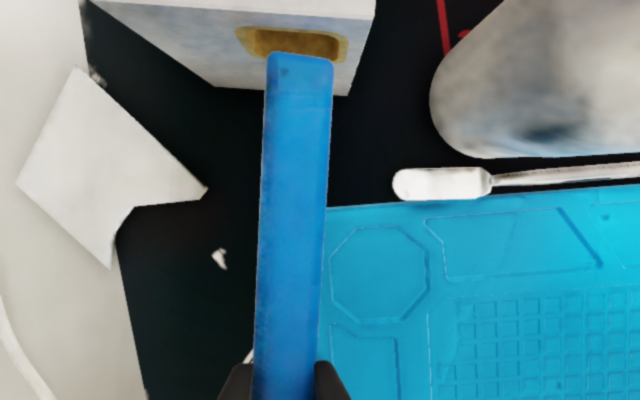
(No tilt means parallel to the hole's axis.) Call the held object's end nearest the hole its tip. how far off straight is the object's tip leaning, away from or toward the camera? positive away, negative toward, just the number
+9°

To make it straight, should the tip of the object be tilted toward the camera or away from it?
The tip should be tilted 9° toward the camera.

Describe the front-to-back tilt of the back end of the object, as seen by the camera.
Leaning toward the camera

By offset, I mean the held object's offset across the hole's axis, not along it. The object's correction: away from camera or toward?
Away from the camera.

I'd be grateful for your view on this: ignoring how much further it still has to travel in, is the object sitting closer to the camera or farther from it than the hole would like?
closer

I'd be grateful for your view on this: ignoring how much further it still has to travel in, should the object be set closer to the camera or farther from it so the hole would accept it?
farther

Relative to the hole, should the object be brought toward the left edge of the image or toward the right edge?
It should be brought toward the left edge.

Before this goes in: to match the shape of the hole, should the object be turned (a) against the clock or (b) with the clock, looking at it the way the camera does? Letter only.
a

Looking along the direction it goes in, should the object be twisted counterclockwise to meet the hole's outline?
Yes.
